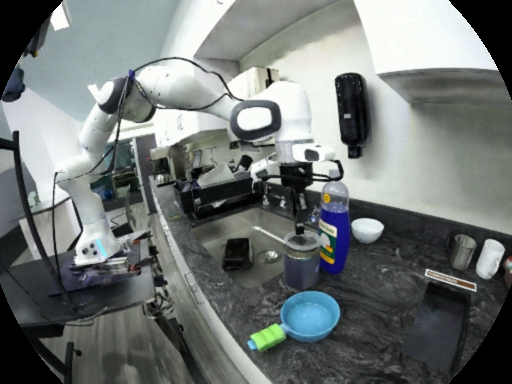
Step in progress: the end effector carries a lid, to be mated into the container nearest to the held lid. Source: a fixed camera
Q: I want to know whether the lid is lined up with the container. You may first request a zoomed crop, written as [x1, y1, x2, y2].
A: [240, 210, 340, 310]
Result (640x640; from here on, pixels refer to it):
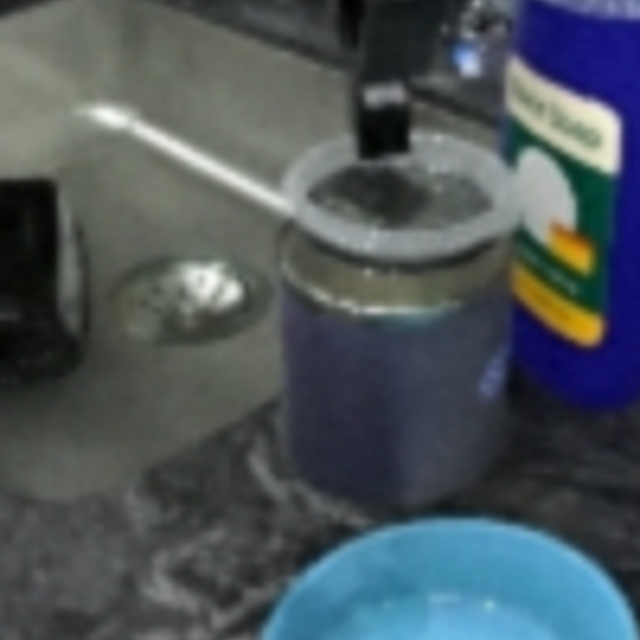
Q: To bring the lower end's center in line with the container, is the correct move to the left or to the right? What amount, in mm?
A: Hard to tell from this view: somewhere between 7.0 mm left and 4.0 mm right. I'd look again from closer, or from another side.
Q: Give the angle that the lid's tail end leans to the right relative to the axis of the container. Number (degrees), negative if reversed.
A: 3
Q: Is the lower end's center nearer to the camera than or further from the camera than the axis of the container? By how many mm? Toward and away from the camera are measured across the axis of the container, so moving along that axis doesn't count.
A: Hard to tell from this view: somewhere between 7.0 mm nearer and 12.0 mm further. A closer look or another angle would help.
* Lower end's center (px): [400, 223]
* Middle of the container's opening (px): [396, 240]
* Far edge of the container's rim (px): [396, 184]
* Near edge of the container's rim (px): [395, 306]
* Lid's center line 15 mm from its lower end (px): [402, 188]
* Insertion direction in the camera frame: [0.11, 0.96, 0.26]
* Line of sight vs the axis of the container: 57 degrees
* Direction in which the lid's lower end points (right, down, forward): [0.05, 0.97, 0.24]
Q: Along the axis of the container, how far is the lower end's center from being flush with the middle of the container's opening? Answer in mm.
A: Hard to tell from this far: roughly 0 to 21 mm. A closer look would settle it.
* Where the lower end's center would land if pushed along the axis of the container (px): [400, 231]
